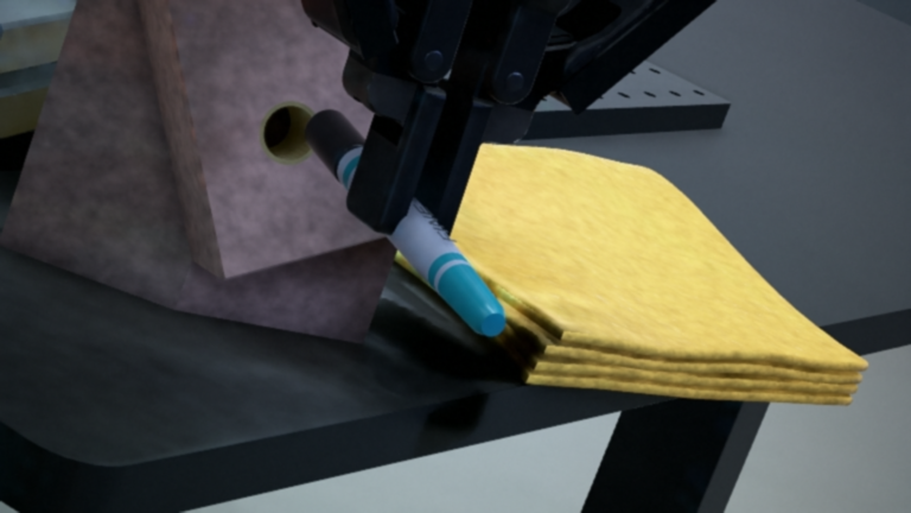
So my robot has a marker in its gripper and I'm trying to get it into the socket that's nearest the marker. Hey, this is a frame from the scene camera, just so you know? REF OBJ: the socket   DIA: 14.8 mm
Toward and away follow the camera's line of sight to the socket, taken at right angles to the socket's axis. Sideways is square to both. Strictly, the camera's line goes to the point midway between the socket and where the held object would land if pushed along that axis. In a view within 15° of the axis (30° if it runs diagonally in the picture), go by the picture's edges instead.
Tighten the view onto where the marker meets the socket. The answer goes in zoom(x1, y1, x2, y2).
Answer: zoom(230, 50, 390, 210)
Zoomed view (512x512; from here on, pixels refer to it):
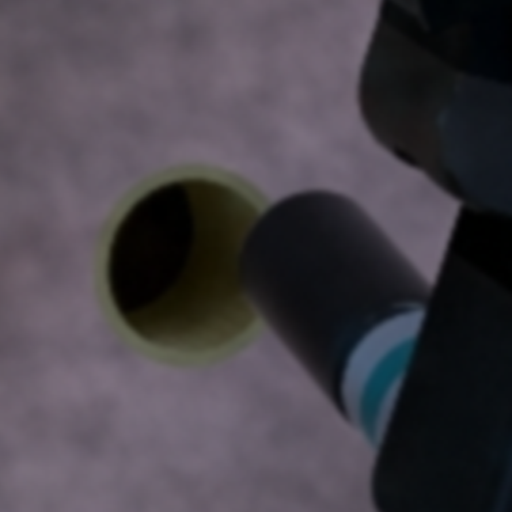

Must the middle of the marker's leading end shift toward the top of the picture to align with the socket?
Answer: no

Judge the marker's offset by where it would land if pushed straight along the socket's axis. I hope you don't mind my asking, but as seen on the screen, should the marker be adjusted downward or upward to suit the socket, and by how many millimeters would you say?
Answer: Downward, 4.7 mm

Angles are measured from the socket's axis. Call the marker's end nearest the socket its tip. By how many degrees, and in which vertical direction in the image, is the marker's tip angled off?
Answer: 13° up

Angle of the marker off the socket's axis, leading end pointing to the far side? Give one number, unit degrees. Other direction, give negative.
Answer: -9

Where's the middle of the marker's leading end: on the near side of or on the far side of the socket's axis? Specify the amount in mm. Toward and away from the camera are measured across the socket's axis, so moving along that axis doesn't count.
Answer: far side, 0.7 mm

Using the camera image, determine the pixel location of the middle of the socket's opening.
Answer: (191, 266)

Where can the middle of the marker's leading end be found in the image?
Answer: (302, 251)

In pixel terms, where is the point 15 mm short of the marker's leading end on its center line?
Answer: (365, 324)

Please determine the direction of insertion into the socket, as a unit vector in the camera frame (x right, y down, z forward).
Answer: [-0.36, -0.18, 0.92]

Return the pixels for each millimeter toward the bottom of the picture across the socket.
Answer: 11.8

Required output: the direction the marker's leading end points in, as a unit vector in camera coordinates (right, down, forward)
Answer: [-0.38, -0.43, 0.82]

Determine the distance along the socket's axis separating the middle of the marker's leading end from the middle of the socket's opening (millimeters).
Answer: 22.0 mm

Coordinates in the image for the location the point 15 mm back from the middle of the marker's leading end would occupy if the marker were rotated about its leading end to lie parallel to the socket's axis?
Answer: (361, 276)

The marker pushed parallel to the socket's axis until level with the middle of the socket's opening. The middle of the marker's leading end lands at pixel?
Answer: (221, 217)
